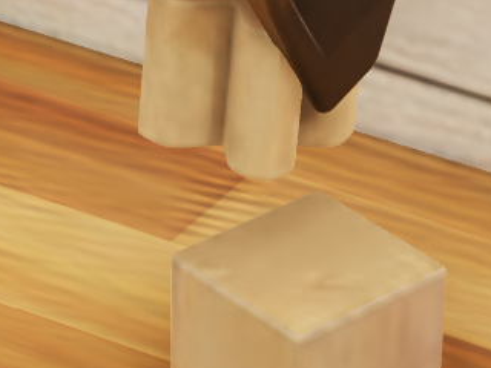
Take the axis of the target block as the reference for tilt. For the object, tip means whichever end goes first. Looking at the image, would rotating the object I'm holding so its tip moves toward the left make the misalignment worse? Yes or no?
Yes
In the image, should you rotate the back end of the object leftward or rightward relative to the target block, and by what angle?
Leftward, 4°
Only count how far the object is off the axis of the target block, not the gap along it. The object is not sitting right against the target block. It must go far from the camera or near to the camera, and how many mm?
Near to the camera, by 15.7 mm.
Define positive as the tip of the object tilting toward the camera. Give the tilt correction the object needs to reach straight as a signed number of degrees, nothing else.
-5
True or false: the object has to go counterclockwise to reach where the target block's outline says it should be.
False.
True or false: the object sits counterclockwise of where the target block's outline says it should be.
True.
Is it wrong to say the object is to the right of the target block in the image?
Yes
